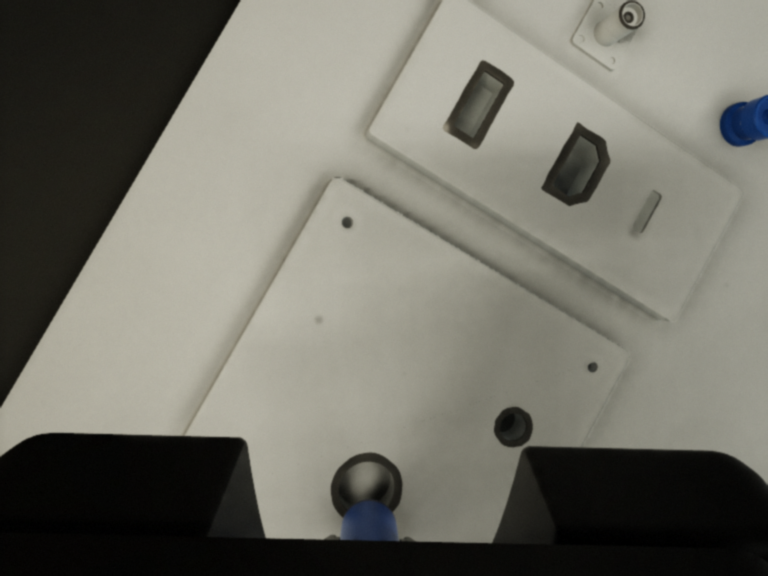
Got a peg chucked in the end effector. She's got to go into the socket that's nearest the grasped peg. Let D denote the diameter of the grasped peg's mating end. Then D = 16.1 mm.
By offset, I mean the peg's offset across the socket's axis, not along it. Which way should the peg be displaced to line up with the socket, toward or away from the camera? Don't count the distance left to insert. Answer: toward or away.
toward

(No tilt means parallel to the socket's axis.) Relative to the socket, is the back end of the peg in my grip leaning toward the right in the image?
No

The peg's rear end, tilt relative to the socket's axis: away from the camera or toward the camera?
Toward

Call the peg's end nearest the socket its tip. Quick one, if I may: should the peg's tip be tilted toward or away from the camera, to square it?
Toward
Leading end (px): (369, 526)
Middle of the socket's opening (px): (367, 489)
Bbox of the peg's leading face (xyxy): [341, 498, 396, 554]
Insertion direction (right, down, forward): [-0.17, -0.05, 0.98]
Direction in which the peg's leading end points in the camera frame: [-0.02, 0.07, 1.00]
